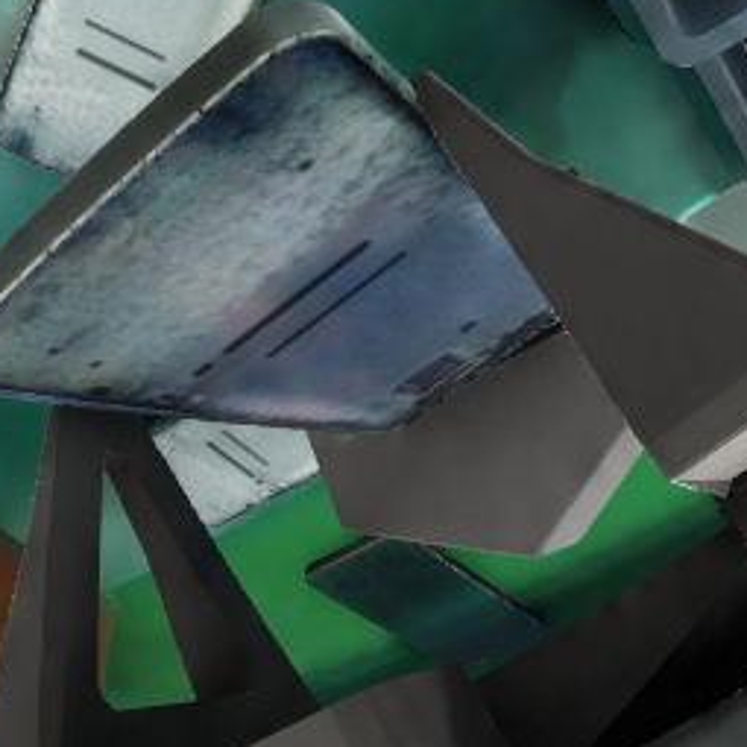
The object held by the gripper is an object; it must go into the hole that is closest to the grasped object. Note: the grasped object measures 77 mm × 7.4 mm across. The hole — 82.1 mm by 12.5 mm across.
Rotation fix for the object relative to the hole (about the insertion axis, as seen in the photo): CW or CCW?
CW
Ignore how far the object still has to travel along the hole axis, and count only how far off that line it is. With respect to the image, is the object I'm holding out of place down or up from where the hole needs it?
up
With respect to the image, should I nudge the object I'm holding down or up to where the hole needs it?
down
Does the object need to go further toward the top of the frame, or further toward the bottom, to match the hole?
Further toward the bottom
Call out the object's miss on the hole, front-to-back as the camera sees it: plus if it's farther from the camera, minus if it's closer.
-15.7 mm
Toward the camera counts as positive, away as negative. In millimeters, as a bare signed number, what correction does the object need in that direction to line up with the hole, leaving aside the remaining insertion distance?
-15.7
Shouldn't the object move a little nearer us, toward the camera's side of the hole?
No
